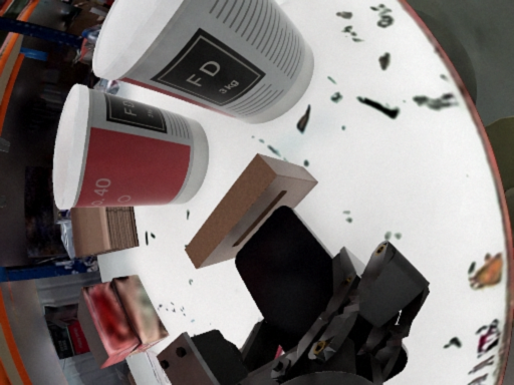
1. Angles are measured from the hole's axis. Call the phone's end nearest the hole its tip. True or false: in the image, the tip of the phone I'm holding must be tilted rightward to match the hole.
False

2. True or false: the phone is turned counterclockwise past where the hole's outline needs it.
False

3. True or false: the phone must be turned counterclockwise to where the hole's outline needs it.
True

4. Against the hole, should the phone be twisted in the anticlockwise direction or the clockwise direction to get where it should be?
anticlockwise

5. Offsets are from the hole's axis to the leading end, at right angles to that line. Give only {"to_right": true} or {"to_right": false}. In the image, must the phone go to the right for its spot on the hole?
{"to_right": true}

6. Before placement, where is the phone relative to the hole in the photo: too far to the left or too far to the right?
It's too far to the left.

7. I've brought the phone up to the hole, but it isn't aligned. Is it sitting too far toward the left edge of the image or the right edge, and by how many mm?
The left edge, 5.6 mm

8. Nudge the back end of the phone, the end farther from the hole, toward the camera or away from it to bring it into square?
Away from it

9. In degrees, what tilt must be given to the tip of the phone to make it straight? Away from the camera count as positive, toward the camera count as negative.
-16°

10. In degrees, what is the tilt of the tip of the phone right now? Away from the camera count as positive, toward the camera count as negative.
+16°
